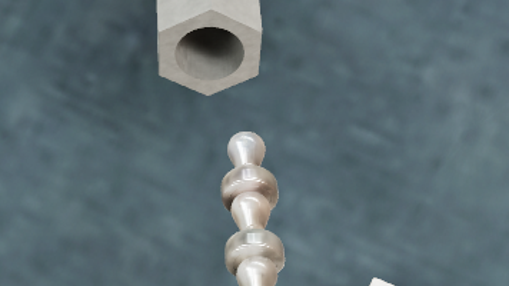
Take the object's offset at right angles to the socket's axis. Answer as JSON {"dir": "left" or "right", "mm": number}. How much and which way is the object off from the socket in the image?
{"dir": "right", "mm": 6.2}
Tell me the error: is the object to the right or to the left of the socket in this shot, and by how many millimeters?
To the right, 6.2 millimeters
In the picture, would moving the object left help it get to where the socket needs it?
Yes
